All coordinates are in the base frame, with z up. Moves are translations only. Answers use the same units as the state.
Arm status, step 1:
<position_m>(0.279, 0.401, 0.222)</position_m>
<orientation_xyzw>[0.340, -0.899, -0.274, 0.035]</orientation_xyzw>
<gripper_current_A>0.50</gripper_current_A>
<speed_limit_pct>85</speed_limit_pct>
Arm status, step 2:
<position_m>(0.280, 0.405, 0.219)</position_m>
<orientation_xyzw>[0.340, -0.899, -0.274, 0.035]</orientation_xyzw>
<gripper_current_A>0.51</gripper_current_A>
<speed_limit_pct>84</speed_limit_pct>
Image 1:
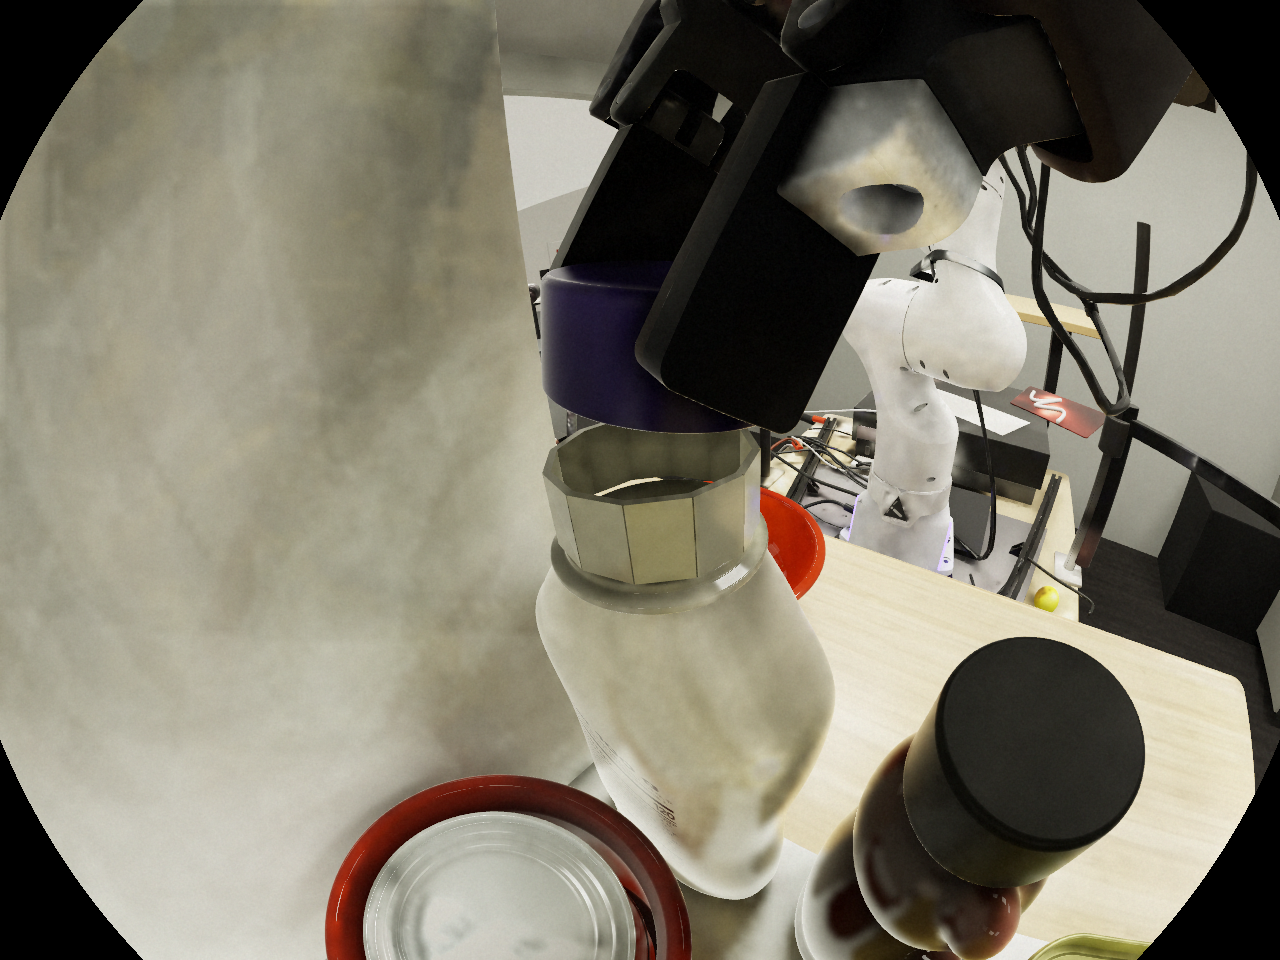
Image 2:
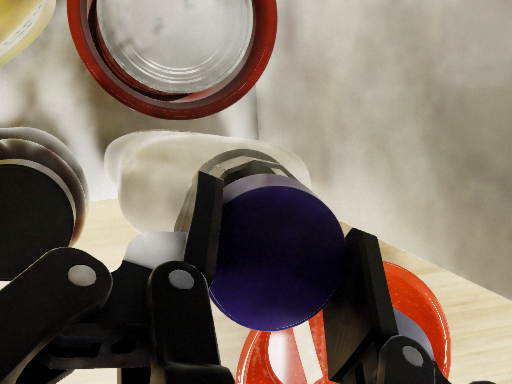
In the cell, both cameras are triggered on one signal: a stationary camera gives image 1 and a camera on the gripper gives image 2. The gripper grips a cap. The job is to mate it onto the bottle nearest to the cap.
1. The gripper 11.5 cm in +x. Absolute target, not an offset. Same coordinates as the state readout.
(0.395, 0.405, 0.219)
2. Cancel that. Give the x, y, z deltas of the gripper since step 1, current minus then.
(0.001, 0.004, -0.003)
